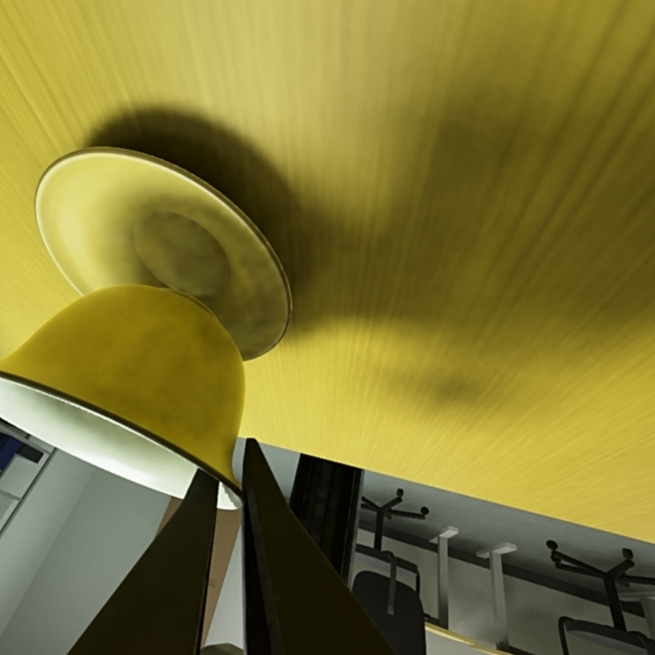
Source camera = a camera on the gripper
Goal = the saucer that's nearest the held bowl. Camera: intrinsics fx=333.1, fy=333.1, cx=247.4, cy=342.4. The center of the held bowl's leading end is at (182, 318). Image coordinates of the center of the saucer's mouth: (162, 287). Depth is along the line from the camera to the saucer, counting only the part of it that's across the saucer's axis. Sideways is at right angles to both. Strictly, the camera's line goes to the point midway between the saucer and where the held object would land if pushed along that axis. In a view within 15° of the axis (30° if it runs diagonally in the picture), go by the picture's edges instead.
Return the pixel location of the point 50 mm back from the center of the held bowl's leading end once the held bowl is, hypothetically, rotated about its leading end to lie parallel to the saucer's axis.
(117, 435)

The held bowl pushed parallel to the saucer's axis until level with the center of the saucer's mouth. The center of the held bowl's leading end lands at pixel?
(183, 316)

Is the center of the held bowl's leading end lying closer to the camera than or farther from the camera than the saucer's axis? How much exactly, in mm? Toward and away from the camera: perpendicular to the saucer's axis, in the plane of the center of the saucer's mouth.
Farther, 9.9 mm

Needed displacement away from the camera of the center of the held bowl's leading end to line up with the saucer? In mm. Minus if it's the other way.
-9.9

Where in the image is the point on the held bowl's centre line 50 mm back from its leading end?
(117, 435)

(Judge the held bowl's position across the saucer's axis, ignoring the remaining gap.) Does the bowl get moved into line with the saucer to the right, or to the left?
left

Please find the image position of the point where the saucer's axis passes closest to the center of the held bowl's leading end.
(161, 289)

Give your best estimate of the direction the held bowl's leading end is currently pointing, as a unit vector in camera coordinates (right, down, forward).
[0.31, -0.79, 0.53]
